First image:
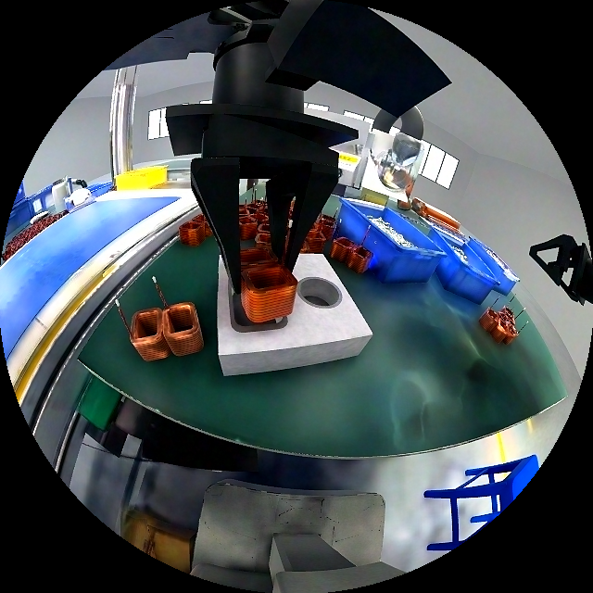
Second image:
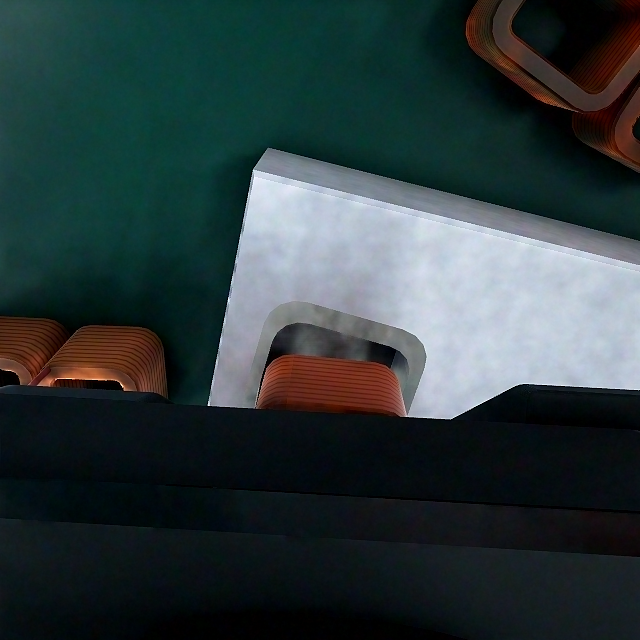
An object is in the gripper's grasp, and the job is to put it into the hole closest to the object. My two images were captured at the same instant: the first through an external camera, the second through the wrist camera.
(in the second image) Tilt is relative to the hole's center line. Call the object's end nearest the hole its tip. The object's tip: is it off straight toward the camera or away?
Away, by 4°.
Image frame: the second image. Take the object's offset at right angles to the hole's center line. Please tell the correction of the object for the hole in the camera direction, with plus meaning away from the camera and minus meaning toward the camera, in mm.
-4 mm
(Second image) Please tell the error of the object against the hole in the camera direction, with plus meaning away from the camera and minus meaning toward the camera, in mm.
+4 mm
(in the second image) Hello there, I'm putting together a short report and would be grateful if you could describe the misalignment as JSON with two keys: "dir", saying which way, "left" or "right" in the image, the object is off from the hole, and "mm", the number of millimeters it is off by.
{"dir": "right", "mm": 2}
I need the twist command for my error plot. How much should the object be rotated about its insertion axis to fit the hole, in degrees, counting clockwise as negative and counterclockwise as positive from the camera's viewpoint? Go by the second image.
-11°
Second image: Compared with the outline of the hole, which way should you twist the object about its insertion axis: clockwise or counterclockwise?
Twist it clockwise.
